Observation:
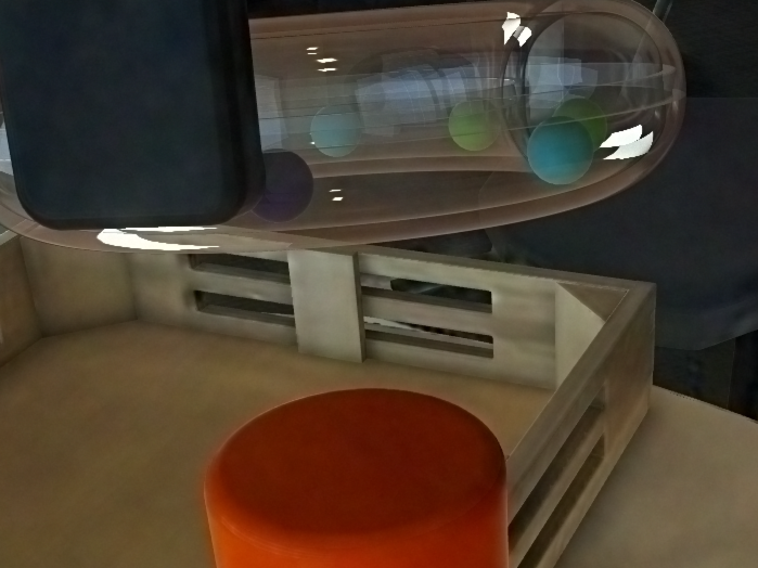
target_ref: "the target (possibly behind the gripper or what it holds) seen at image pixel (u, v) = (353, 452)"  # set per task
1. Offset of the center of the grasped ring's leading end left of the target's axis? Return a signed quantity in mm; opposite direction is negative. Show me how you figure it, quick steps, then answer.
Leading end at [332, 204], target at [353, 452]
Gap along the axis ≈ 33.5 mm
Pushed straight on, it lands at [355, 443]
Its miss has a component of 2.7 px right
Scale that way ≈ 7.6 px/mm
Offset = 2.7 / 7.6 = 0.4 mm
Final answer: -0.4
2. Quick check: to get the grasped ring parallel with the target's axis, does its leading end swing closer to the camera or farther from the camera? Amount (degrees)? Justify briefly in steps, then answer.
If it were straight, the grasped ring would be seen about 68° from end-on
It's seen about 83° from end-on
Its back end leans 83 - 68 = 15° farther from the camera, so its leading end points closer to the camera
Final answer: Farther, 15°
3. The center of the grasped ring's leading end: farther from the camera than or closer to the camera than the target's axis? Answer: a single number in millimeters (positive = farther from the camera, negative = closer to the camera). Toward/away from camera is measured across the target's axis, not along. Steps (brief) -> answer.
Leading end at [332, 204], target at [353, 452]
Gap along the axis ≈ 33.5 mm
Pushed straight on, it lands at [355, 443]
Its miss has a component of 9.1 px farther from the camera
Scale that way ≈ 3.98 px/mm
Offset = 9.1 / 3.98 = 2.3 mm
Final answer: 2.3
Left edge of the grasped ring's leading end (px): [19, 231]
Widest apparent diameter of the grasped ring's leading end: 631 px
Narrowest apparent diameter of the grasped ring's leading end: 82 px
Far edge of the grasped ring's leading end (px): [329, 172]
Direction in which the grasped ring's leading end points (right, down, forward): [0.07, 0.94, 0.32]
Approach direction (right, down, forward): [0.05, 0.83, 0.55]
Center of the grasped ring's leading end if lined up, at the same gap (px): [330, 212]
